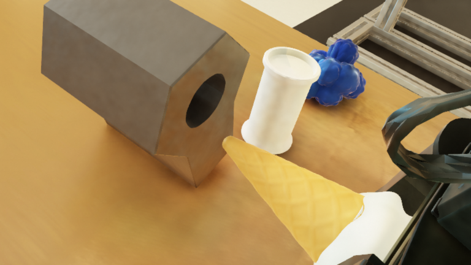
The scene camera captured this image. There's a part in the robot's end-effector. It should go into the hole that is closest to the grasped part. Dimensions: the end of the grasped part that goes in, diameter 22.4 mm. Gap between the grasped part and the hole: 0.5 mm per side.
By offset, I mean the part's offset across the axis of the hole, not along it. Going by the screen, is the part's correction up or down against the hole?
The correction is up on the screen.
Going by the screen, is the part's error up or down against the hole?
The error is down on the screen.
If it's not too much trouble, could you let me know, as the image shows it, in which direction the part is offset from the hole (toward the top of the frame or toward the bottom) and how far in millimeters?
Toward the bottom of the frame, 8.4 mm
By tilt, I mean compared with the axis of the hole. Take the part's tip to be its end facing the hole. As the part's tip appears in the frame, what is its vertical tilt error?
Tip tilted up
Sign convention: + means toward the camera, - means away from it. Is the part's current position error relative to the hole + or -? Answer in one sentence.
The error is -.
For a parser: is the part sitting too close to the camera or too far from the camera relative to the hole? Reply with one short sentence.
It is too far from the camera.
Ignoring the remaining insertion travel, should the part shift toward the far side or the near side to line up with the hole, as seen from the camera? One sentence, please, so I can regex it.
It should shift toward the near side.
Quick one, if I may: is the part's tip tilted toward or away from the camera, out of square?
Toward
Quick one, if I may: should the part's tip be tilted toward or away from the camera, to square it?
Away
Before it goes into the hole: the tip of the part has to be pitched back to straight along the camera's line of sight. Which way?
Away from the lens
